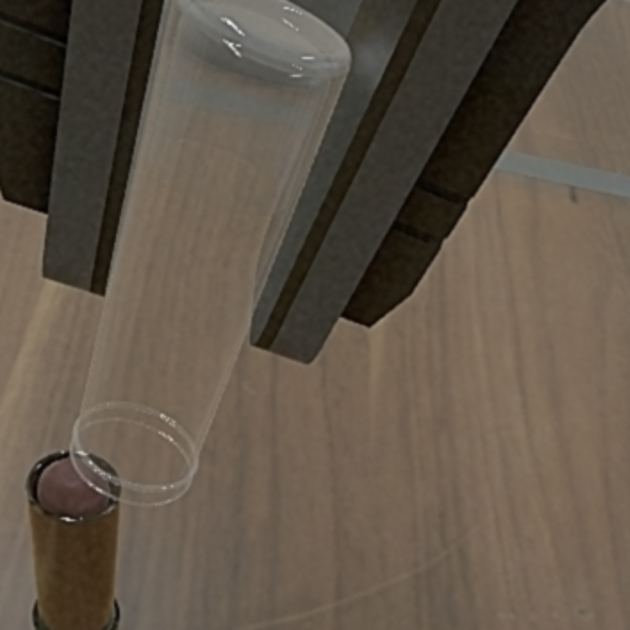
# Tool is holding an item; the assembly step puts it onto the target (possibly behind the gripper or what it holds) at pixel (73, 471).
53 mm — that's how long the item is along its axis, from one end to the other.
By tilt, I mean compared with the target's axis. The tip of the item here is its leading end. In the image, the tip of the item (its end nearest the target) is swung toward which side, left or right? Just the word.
left
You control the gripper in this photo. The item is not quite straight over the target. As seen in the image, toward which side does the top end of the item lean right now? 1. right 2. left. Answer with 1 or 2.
1
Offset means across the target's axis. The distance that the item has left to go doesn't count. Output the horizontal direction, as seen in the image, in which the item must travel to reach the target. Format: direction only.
left
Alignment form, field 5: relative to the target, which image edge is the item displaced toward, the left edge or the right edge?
Right edge
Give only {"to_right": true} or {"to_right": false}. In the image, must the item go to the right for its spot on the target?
{"to_right": false}
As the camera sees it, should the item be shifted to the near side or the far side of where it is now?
the far side
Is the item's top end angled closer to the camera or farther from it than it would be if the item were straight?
It's angled farther from the camera.
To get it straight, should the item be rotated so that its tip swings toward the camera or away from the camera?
Away from the camera
